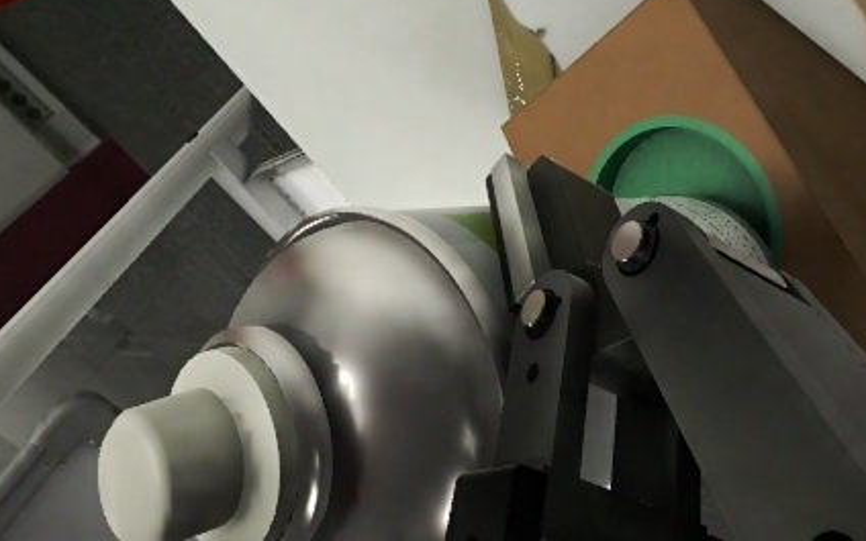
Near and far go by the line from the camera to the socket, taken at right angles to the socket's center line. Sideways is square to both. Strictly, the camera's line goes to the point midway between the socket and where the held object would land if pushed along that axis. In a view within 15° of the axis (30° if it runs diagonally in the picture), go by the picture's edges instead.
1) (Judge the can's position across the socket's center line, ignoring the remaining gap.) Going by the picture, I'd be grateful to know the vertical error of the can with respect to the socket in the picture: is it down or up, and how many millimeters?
Down, 22.5 mm

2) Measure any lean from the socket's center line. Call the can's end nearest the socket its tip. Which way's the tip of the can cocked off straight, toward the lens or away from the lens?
Away

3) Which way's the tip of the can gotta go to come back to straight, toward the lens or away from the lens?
Toward

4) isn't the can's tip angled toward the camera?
no
